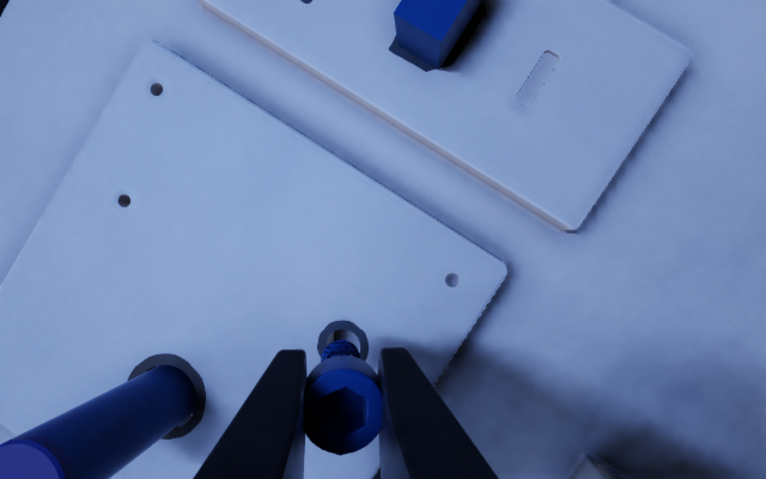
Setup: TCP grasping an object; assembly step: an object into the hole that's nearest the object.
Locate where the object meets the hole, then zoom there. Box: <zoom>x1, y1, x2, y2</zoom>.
<zoom>250, 280, 430, 460</zoom>
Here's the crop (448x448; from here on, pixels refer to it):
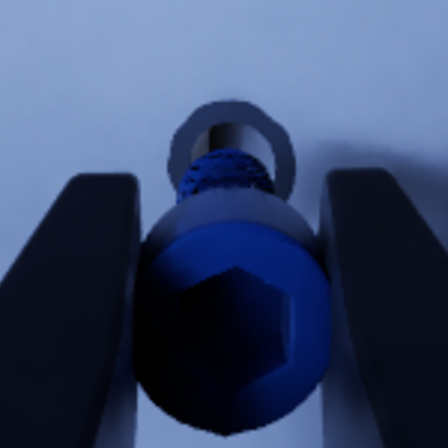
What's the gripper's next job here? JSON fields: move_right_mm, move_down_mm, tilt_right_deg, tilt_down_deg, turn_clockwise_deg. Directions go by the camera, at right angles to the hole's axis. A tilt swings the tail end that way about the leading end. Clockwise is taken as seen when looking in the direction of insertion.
{"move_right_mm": -2.8, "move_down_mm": 2.2, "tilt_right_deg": -11, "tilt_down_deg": 0, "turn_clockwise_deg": 0}
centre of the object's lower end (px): x=226, y=194
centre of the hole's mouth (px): x=231, y=165
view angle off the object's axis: 16 deg
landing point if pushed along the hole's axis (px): x=259, y=144
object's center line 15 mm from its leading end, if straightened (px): x=186, y=255
